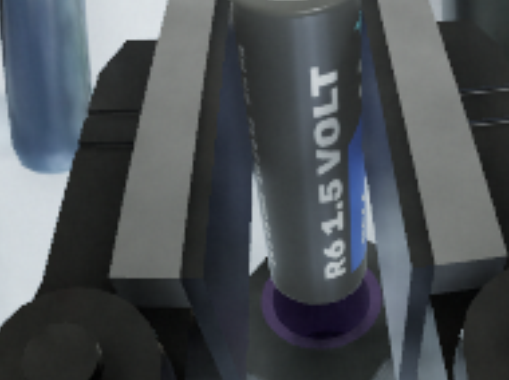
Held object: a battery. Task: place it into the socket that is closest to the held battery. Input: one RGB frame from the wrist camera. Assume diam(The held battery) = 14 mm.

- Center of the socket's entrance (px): (321, 298)
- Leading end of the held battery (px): (318, 267)
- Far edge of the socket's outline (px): (318, 260)
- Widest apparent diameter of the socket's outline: 98 px
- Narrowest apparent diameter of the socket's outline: 78 px
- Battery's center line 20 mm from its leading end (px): (310, 173)
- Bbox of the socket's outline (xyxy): [272, 260, 370, 339]
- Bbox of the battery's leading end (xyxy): [270, 232, 366, 306]
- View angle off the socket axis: 34 degrees
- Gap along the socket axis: 7 mm
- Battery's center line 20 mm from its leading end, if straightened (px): (310, 173)
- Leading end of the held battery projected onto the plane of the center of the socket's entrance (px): (320, 295)
